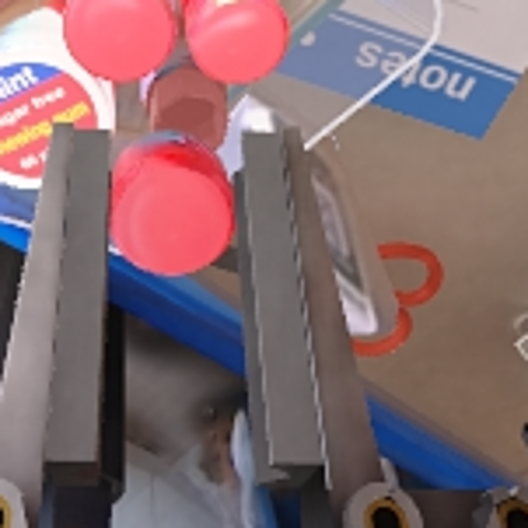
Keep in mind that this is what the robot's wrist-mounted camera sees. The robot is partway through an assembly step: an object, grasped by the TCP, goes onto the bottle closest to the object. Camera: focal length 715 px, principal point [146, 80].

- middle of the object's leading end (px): [168, 186]
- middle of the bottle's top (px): [190, 126]
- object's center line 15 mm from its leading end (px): [171, 212]
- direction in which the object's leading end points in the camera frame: [-0.01, -0.24, 0.97]
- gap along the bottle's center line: 41.2 mm
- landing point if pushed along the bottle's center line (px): [161, 110]
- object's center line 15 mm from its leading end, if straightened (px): [172, 223]

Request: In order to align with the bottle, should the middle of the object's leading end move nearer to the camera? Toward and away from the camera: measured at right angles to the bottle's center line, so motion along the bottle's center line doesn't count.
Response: no

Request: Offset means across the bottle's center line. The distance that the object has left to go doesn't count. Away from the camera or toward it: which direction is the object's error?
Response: Toward the camera.

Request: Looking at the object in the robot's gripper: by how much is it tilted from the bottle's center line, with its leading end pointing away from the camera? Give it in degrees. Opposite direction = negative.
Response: +10

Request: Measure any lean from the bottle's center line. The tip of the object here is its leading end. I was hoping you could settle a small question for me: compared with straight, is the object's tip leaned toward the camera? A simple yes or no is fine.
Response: No
